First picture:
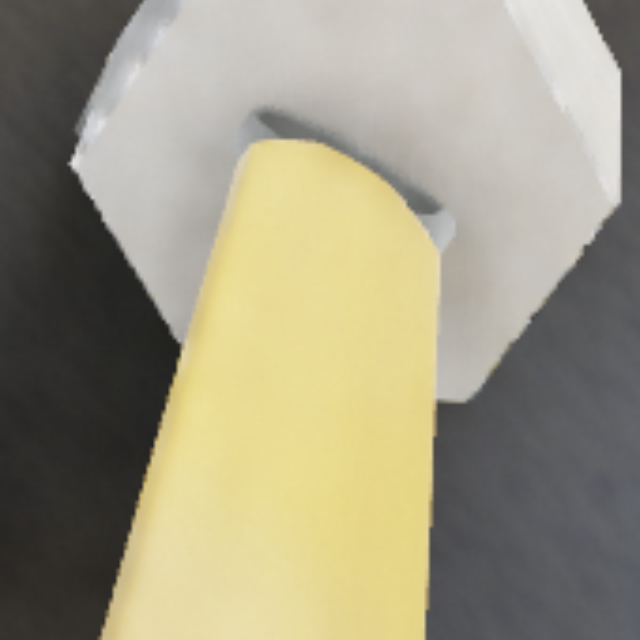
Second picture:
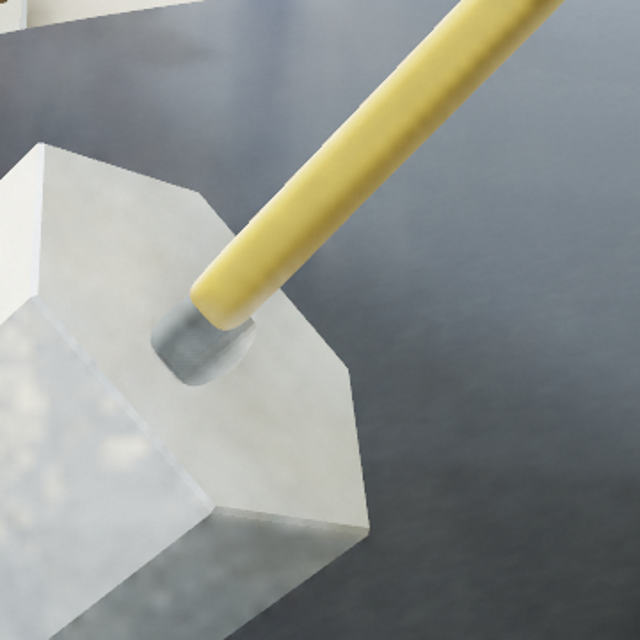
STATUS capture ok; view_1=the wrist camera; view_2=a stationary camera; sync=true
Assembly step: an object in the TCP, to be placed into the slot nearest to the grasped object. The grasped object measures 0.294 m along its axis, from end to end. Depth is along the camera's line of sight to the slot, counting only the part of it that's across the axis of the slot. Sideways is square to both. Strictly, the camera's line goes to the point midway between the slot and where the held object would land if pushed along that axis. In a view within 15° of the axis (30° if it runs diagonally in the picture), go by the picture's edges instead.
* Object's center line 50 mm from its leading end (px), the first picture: (289, 442)

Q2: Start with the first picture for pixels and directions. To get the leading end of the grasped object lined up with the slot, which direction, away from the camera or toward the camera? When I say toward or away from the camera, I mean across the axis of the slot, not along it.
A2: Away

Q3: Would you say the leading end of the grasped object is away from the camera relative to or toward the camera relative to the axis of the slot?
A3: Toward
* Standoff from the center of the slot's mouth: 4.2 mm
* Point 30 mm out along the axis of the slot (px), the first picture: (312, 344)
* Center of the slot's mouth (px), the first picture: (343, 187)
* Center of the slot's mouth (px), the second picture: (206, 335)
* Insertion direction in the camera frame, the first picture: [0.07, -0.42, 0.90]
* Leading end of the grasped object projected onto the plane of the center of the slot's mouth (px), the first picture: (346, 169)
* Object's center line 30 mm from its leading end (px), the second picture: (451, 79)
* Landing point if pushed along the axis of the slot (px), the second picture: (193, 324)
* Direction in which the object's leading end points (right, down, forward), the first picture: [0.06, -0.37, 0.93]
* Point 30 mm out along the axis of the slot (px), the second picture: (442, 135)
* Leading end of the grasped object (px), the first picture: (342, 189)

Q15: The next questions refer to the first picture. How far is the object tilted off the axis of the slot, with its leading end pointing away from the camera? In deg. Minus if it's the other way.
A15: +3

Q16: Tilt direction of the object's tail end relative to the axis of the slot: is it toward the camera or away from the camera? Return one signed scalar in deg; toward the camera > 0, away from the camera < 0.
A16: +3
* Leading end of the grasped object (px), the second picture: (223, 297)
